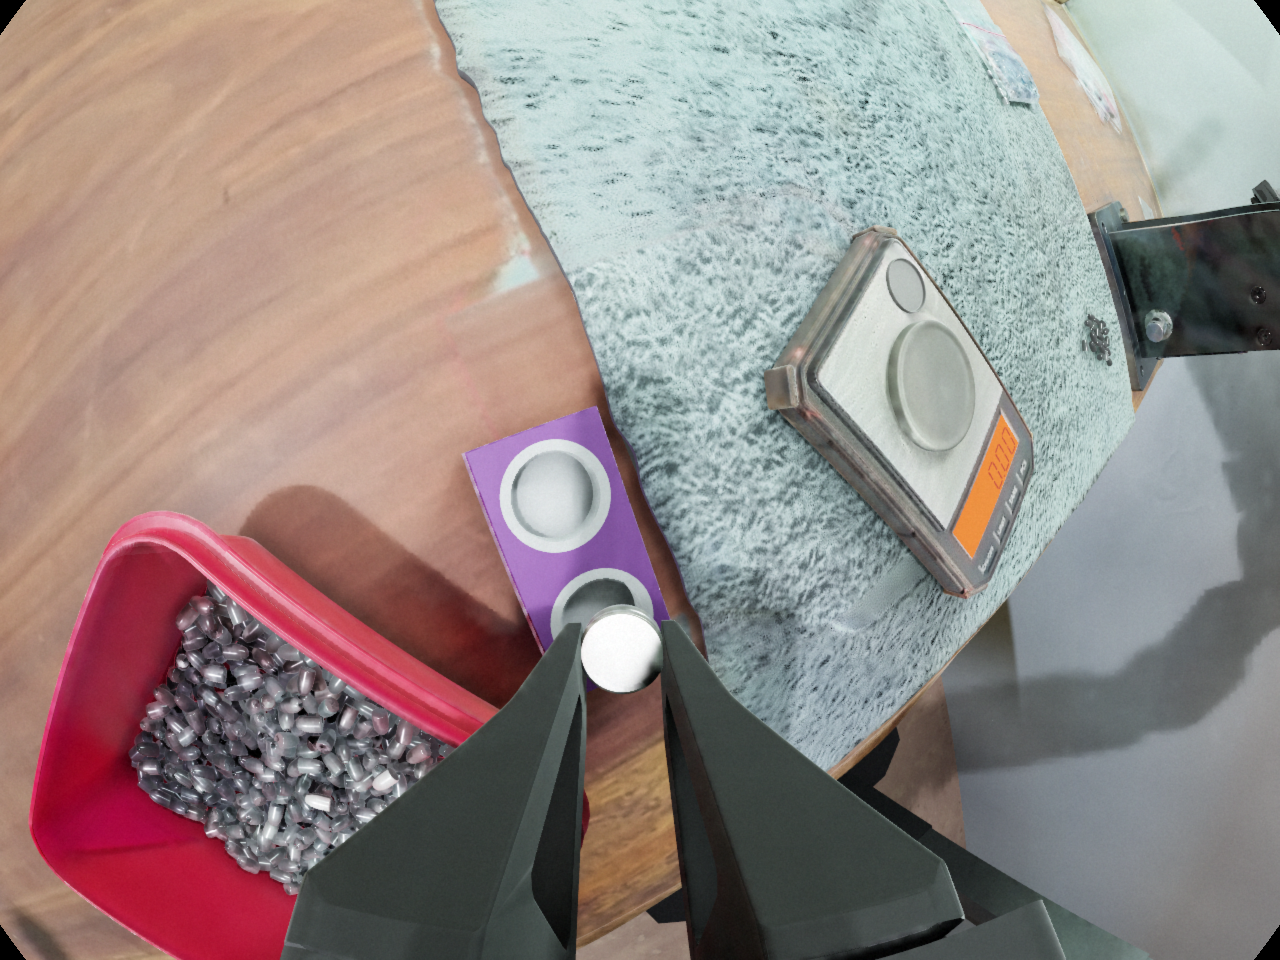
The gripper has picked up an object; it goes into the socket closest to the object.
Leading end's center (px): [622, 642]
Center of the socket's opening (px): [603, 620]
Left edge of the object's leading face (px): [582, 644]
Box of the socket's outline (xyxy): [561, 578, 643, 660]
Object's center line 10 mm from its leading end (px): [621, 653]
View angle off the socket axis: 24°
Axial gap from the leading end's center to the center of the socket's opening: 15 mm
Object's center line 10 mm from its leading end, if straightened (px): [638, 658]
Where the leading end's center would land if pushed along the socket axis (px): [602, 622]
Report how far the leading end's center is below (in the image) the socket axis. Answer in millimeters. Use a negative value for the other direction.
0
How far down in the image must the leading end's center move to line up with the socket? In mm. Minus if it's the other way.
0
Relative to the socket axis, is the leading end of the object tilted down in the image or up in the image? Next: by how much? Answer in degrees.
8° down
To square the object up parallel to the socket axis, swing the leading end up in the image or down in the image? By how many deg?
8° up
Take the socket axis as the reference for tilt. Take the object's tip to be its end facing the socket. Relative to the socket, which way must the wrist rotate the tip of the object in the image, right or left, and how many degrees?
Left, 19 degrees
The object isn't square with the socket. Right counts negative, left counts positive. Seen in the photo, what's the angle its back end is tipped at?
19°
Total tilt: 21°
